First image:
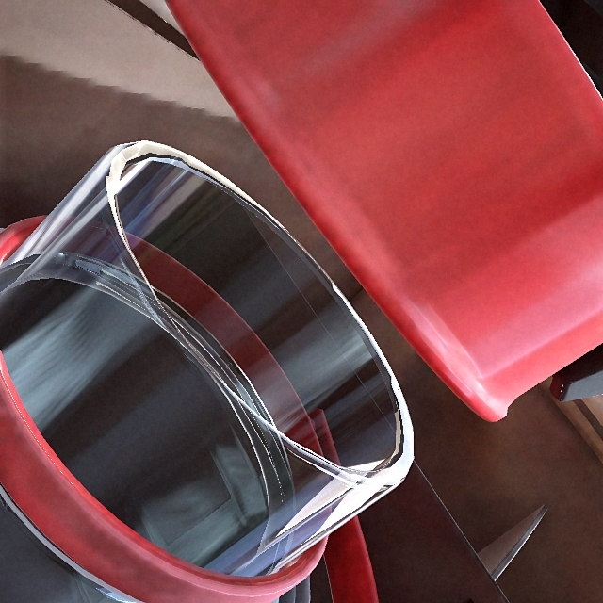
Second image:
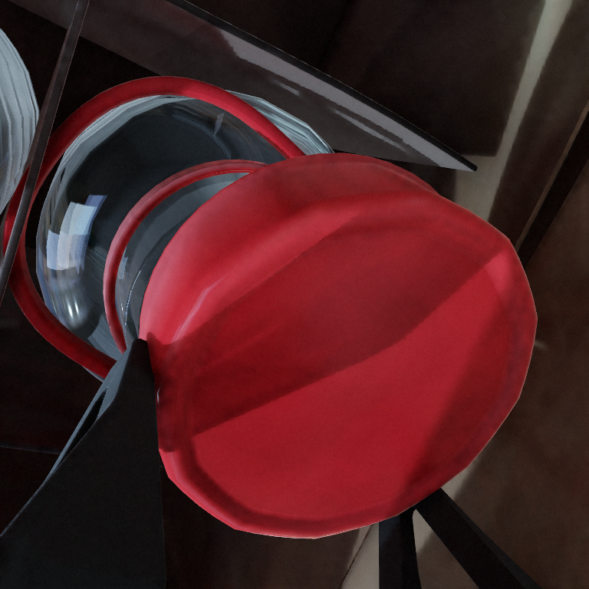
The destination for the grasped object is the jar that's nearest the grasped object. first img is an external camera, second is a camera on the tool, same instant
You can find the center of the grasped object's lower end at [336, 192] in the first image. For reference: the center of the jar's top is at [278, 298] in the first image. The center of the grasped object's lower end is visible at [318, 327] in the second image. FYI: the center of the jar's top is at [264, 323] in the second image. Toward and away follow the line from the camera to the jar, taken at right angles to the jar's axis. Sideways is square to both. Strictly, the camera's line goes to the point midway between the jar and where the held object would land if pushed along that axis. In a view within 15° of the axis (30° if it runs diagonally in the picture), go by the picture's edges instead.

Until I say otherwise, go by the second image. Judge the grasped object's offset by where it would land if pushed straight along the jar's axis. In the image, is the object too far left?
No
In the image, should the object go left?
Yes
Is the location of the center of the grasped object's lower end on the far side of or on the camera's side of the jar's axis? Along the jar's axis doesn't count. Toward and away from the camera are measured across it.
Camera's side
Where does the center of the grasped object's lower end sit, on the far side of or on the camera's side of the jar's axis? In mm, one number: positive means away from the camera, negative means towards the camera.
-2
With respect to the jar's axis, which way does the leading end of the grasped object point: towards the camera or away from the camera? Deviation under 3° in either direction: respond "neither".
neither
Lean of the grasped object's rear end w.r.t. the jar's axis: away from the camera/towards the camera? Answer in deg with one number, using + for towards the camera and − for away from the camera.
-0.8
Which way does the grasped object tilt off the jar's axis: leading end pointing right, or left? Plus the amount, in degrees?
Right, 6.8°
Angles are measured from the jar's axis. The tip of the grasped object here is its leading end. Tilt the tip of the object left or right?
Left
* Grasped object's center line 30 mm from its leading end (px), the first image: [459, 98]
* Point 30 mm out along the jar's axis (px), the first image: [375, 213]
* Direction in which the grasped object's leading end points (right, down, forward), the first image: [-0.79, 0.57, 0.22]
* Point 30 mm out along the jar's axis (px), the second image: [294, 361]
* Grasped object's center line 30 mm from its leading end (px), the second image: [354, 381]
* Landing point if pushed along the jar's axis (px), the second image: [287, 296]
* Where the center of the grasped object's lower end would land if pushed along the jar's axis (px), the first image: [240, 278]
